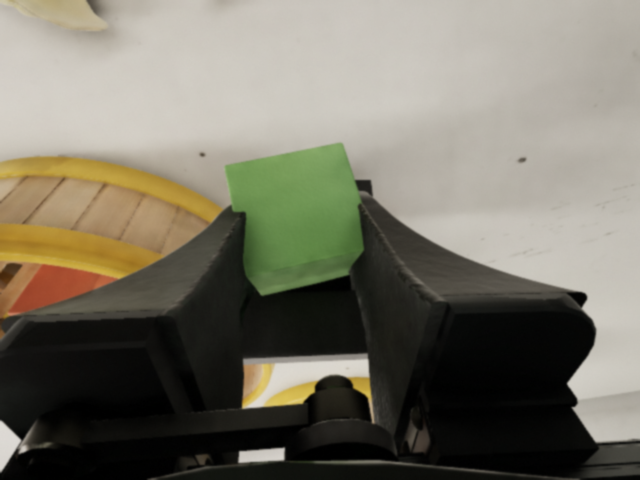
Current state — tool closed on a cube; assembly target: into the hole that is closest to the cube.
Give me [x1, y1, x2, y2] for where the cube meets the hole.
[190, 110, 430, 350]
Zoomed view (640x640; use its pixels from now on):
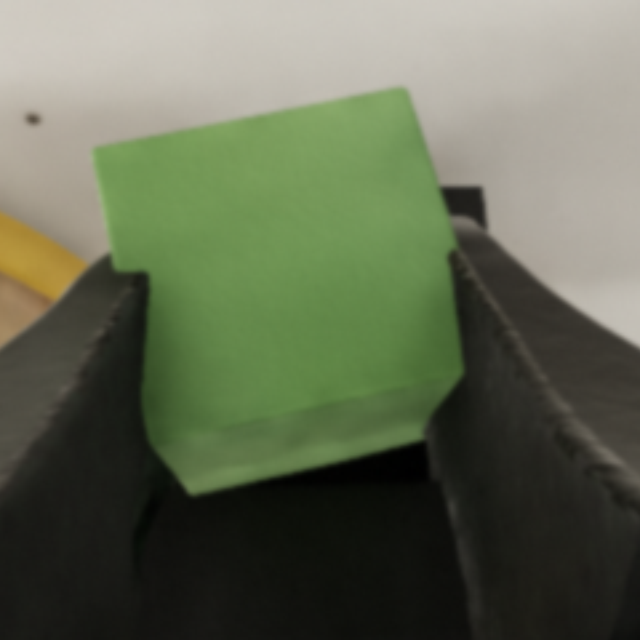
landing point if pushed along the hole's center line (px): (288, 355)
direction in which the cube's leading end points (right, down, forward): [-0.04, 0.30, 0.95]

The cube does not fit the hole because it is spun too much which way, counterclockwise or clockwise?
counterclockwise

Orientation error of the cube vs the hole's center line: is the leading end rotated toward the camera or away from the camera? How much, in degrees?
away, 6 degrees

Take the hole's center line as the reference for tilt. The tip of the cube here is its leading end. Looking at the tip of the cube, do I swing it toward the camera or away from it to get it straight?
Toward

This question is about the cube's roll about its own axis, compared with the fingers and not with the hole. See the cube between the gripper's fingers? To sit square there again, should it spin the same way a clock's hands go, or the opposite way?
It should spin the same way as a clock's hands, by 13°.

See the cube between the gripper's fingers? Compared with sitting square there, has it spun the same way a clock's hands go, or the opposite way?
It has spun the opposite way to a clock's hands, by 13°.
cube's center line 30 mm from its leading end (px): (281, 266)
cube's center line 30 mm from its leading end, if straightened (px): (285, 241)
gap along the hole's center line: 1.9 mm
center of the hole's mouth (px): (301, 356)
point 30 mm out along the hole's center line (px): (302, 252)
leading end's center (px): (288, 349)
